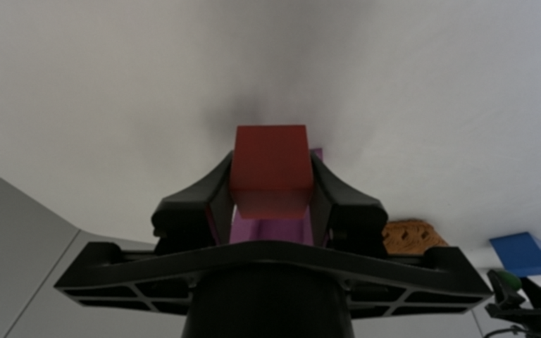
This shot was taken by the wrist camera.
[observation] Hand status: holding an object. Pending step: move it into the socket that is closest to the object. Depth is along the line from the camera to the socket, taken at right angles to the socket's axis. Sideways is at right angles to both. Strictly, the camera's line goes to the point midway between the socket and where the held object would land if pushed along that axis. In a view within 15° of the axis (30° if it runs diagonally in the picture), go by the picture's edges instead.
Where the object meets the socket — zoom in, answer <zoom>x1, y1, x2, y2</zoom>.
<zoom>210, 130, 360, 280</zoom>
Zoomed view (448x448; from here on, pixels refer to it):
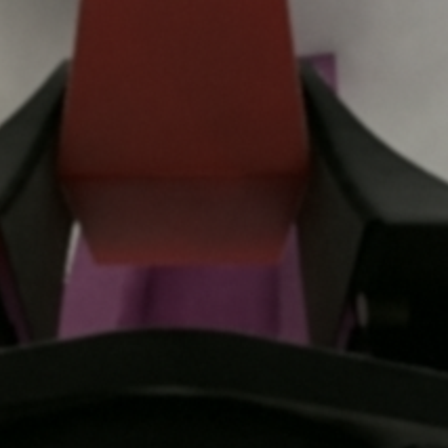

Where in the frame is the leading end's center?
[186, 178]

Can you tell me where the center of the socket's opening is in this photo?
[201, 257]

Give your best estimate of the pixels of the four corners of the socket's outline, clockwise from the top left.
[139, 190], [280, 184], [278, 341], [113, 337]

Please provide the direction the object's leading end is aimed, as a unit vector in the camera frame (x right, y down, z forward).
[0.02, 0.55, 0.84]

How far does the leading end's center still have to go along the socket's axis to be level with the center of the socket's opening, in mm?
33.3 mm

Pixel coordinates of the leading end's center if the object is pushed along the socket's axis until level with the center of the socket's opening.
[213, 238]

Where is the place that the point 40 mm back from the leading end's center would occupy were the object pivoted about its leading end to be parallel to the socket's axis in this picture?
[141, 78]

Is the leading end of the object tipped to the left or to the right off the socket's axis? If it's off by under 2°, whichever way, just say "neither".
left

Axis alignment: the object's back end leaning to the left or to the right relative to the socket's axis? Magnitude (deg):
right, 9.8°

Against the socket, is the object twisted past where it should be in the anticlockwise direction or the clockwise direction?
anticlockwise

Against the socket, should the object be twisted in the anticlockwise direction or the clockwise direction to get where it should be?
clockwise

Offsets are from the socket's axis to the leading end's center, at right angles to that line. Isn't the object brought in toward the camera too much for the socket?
No

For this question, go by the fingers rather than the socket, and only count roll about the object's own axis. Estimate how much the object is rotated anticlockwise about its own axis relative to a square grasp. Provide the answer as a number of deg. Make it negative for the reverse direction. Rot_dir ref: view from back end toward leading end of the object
0.8

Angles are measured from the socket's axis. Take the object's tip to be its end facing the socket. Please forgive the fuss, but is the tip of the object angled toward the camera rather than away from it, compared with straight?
No

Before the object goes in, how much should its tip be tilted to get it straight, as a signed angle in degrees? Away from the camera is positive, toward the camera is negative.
-11.2°
